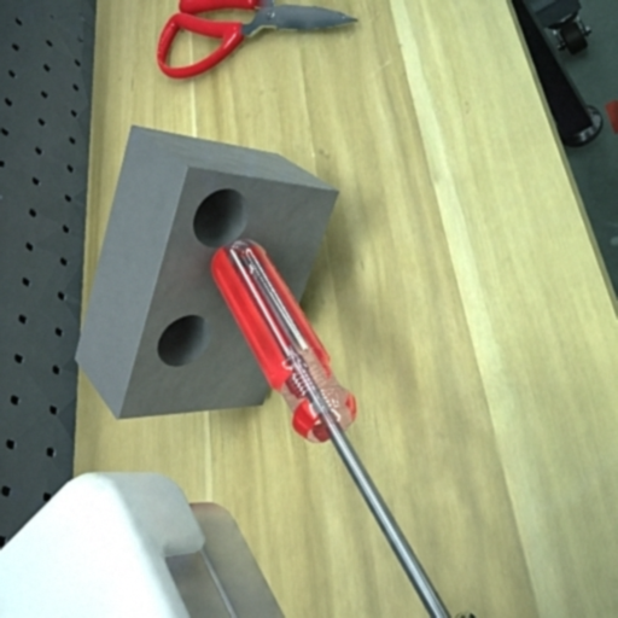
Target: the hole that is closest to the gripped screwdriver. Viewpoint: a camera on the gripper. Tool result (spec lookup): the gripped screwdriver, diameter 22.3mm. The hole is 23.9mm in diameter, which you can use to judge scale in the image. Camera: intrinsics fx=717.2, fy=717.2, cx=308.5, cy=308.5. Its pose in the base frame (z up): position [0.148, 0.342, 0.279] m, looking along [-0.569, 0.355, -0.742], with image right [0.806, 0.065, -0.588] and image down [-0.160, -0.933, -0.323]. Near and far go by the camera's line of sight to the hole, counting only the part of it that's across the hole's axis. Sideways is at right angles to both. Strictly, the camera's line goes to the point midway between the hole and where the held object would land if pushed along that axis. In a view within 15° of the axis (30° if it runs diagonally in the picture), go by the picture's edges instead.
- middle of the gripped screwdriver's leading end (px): (234, 255)
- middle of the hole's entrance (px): (221, 218)
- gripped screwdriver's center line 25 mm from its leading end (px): (259, 298)
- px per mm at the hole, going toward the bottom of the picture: 2.7
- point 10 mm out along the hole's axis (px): (235, 229)
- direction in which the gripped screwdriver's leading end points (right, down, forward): [-0.43, -0.69, 0.59]
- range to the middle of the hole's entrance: 27.4 cm
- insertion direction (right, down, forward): [-0.58, -0.48, 0.66]
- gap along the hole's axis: 2 mm
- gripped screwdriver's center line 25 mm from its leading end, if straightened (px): (268, 284)
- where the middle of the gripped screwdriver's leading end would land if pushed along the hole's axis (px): (231, 253)
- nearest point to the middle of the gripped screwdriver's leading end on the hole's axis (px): (224, 220)

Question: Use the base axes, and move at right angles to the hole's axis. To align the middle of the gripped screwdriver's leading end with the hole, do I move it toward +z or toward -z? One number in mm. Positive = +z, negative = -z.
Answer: 13

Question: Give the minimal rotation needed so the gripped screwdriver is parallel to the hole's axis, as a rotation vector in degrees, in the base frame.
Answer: [-1, -2, 15]

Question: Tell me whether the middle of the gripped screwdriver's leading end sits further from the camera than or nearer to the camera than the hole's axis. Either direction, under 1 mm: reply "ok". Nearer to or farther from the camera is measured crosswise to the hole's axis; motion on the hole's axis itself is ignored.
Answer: further

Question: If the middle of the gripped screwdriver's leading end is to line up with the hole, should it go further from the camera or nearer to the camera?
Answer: nearer

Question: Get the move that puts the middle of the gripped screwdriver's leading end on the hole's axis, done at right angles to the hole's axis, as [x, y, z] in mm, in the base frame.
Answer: [6.0, 7.2, 13.5]

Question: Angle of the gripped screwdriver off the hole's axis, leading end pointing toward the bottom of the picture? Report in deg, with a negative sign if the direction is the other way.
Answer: -15

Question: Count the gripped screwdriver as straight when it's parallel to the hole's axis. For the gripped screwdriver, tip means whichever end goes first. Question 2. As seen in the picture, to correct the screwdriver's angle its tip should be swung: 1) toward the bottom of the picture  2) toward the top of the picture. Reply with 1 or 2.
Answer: 1

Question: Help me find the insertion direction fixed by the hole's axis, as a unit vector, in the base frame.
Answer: [-0.77, 0.64, 0.00]
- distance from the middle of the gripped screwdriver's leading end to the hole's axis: 16 mm
